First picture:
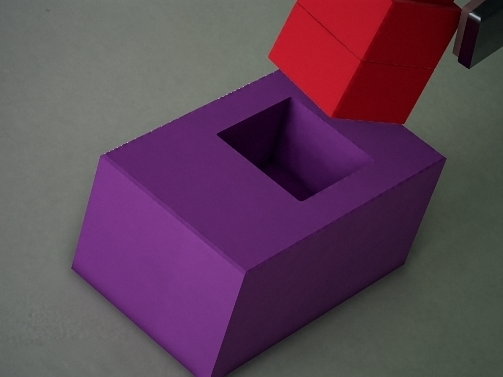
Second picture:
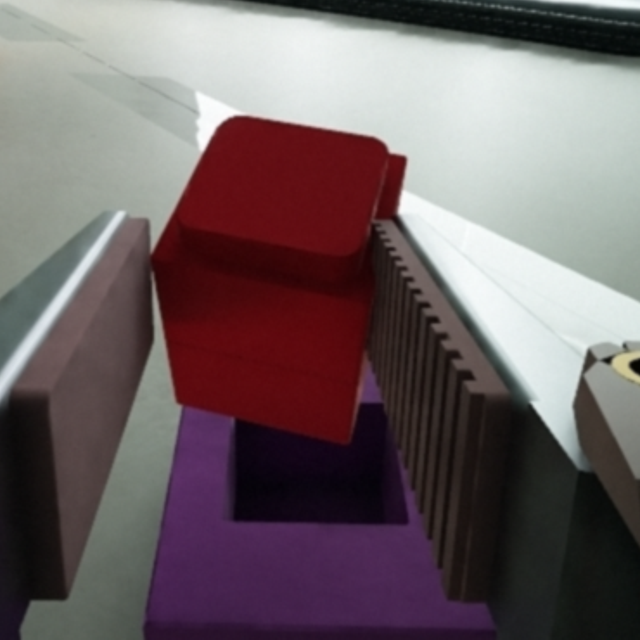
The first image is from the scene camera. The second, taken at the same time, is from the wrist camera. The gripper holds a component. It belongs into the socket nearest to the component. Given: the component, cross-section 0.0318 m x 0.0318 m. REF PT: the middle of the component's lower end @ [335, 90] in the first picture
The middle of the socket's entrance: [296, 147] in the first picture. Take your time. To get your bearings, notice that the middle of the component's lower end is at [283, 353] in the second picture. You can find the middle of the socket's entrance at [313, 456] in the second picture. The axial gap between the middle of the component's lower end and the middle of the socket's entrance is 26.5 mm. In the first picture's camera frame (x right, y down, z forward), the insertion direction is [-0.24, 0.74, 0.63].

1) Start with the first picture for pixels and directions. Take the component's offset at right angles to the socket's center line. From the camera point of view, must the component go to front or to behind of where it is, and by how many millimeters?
To behind, 2.9 mm
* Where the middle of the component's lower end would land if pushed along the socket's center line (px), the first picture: [312, 159]

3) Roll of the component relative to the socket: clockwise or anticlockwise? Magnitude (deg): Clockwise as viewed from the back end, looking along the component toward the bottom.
14° clockwise
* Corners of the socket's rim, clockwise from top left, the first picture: [215, 134], [291, 96], [375, 160], [300, 202]
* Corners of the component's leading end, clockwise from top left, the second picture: [228, 275], [382, 307], [349, 446], [174, 403]

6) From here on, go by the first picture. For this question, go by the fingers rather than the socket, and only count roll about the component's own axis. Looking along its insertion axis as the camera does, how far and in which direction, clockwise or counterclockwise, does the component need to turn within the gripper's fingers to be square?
It needs to turn 16° counterclockwise in the fingers.
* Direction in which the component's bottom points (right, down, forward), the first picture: [-0.43, 0.81, 0.39]

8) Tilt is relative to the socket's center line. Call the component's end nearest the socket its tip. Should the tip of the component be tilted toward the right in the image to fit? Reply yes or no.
yes

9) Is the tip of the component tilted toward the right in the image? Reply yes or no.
no
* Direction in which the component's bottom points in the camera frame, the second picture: [0.01, 0.64, 0.77]
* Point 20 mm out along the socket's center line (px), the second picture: [316, 380]
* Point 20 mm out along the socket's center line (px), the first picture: [313, 96]
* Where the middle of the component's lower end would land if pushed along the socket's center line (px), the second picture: [282, 457]
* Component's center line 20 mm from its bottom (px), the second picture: [284, 284]

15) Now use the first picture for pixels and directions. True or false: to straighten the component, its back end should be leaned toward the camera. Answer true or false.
true

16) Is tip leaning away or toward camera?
toward

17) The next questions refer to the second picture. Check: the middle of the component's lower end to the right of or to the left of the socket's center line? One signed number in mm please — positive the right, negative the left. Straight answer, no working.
-6.4

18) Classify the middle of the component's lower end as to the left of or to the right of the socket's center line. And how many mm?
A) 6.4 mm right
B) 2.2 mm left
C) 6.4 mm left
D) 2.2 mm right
C
